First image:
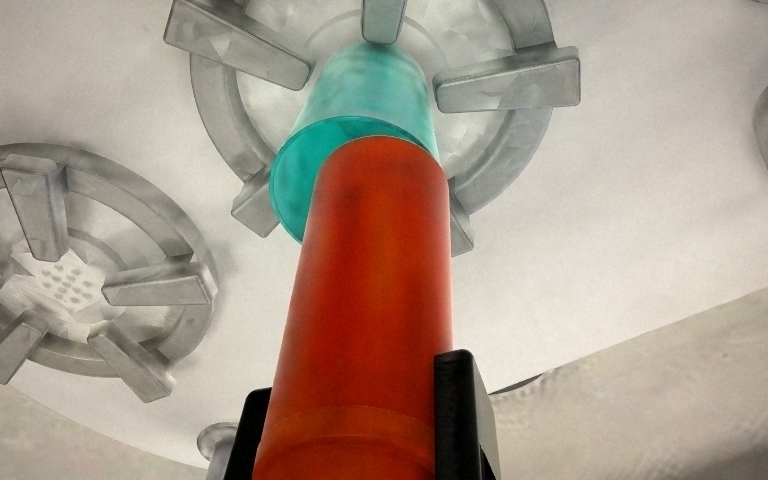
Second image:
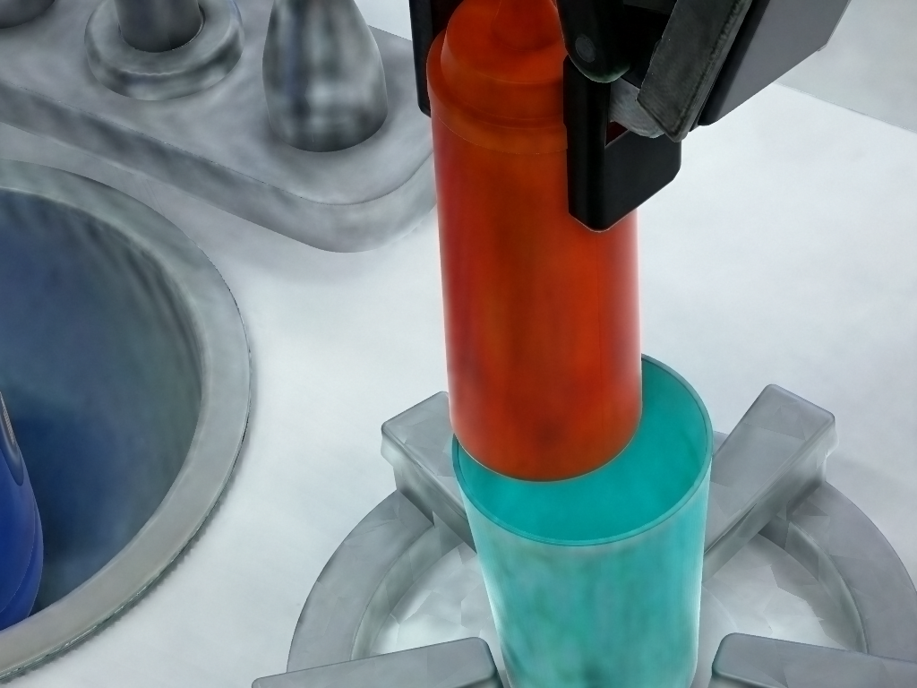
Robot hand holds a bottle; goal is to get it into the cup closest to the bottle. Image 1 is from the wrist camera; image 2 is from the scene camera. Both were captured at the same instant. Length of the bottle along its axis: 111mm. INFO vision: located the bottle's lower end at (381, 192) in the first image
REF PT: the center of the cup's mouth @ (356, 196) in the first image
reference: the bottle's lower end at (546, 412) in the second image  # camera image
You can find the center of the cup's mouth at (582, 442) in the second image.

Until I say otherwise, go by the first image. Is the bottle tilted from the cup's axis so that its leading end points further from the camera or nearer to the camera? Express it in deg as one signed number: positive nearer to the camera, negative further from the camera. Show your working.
Leading end at (381, 192)
50 mm back along its center line: (367, 326)
If it were straight, that would be at (367, 323)
The difference has a component of 2.9 px further from the camera
At about 3.43 px/mm, that's 2.9 / 3.43 = 0.8 mm
Its back end leans asin(0.8 / 50) = 1° that way, so its leading end points nearer to the camera
Final answer: +1

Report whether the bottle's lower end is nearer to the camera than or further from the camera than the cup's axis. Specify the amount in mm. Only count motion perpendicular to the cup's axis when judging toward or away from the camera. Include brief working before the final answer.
The first image: leading end at (381, 192), cup at (356, 196)
The second image: leading end at (546, 412), cup at (582, 442)
Let g be the gap along the axis, d the offset away from the first image's camera, and s the offset to the right in the first image
s ≈ 6.5 mm
In the first image it looks -2.3 mm out along the axis: 0.56 g + 0.83 d - 0.03 s = -2.3
In the second image it looks -6.2 mm across the axis (right is positive): 0.97 d - 0.25 s = -6.2
Solving: g = 3.2 mm, d = -4.7 mm
Final answer: Nearer, 4.7 mm

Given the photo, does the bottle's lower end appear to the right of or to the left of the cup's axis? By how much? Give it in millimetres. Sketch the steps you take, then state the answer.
Leading end at (381, 192), cup at (356, 196)
Gap along the axis ≈ 3.3 mm
Pushed straight in, it lands at (382, 185)
Its miss has a component of 23.9 px to the right
Scale that way ≈ 3.66 px/mm
Offset = 23.9 / 3.66 = 6.5 mm
Final answer: Right, 6.5 mm

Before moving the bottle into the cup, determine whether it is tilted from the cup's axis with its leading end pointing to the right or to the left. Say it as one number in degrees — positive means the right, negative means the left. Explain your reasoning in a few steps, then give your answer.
Leading end at (381, 192)
50 mm back along its center line: (367, 326)
If it were straight, that would be at (367, 323)
The difference has a component of 0.1 px to the right
At about 4.79 px/mm, that's 0.1 / 4.79 = 0.0 mm
Its back end leans asin(0.0 / 50) = 0° that way
Final answer: 0
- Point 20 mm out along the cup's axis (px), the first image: (349, 240)
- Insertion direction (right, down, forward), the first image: [0.05, -0.61, 0.79]
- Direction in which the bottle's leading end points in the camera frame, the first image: [0.06, -0.62, 0.78]
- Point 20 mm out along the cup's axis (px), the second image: (576, 370)
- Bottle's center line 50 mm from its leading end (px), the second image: (533, 223)
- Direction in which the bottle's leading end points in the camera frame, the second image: [0.07, 0.67, 0.74]
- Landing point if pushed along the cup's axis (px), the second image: (547, 423)
